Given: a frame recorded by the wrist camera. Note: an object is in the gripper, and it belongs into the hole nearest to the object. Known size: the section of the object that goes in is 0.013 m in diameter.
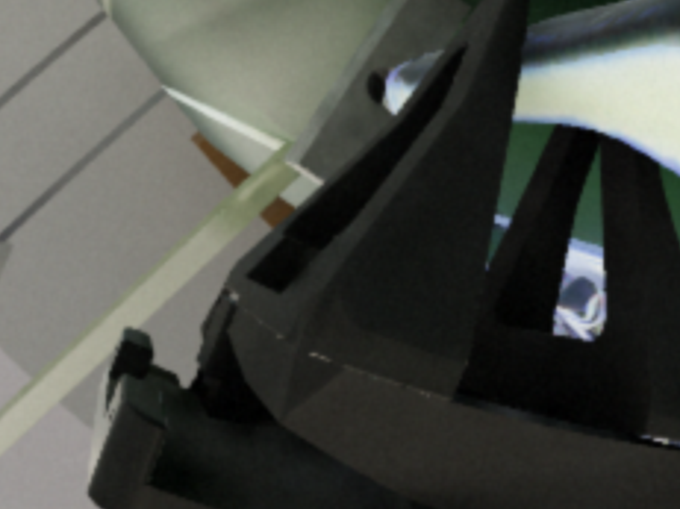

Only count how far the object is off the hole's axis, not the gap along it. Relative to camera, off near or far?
Near
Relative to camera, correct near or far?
Far
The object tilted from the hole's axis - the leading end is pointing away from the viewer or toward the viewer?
Away
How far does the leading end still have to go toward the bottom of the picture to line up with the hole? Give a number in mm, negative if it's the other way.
-5.2
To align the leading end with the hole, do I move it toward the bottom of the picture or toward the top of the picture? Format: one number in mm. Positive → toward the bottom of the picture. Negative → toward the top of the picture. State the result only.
-5.2
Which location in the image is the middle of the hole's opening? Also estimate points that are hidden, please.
(384, 85)
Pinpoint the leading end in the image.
(387, 100)
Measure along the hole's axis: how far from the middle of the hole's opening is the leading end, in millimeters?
Unclear from this far: roughly 7 to 34 mm. A closer look would settle it.
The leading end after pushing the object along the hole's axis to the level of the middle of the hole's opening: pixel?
(369, 101)
